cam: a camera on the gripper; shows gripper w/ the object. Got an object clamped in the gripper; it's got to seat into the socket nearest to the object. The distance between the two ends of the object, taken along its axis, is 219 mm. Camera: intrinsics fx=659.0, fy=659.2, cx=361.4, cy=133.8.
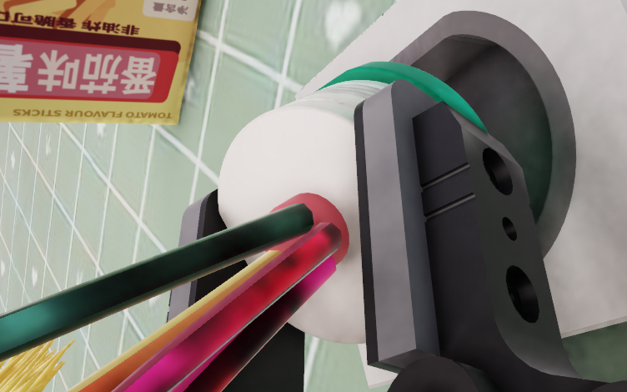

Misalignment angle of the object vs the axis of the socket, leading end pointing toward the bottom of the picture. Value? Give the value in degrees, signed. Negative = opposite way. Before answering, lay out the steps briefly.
Leading end at (391, 175)
50 mm back along its center line: (198, 313)
If it were straight, that would be at (109, 185)
The difference has a component of 120.7 px toward the bottom of the picture
At about 8.08 px/mm, that's 120.7 / 8.08 = 14.9 mm
Its rear end leans asin(14.9 / 50) = 17° that way, so its leading end points toward the top of the picture
Answer: -17
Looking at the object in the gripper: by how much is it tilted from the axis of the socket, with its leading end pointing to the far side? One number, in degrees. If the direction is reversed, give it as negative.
+19
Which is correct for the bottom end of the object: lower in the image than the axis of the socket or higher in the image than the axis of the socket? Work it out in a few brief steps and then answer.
Leading end at (391, 175), socket at (450, 153)
Gap along the axis ≈ 8.7 mm
Pushed straight in, it lands at (426, 174)
Its miss has a component of 20.8 px toward the bottom of the picture
Scale that way ≈ 5.42 px/mm
Offset = 20.8 / 5.42 = 3.8 mm
Answer: Lower
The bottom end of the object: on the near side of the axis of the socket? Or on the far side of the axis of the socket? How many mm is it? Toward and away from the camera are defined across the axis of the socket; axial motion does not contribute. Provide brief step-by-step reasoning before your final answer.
Leading end at (391, 175), socket at (450, 153)
Gap along the axis ≈ 8.7 mm
Pushed straight in, it lands at (426, 174)
Its miss has a component of 25.3 px to the far side
Scale that way ≈ 3.91 px/mm
Offset = 25.3 / 3.91 = 6.5 mm
Answer: Far side, 6.5 mm
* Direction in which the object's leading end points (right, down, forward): [0.49, -0.27, 0.83]
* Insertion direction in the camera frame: [0.77, 0.01, 0.63]
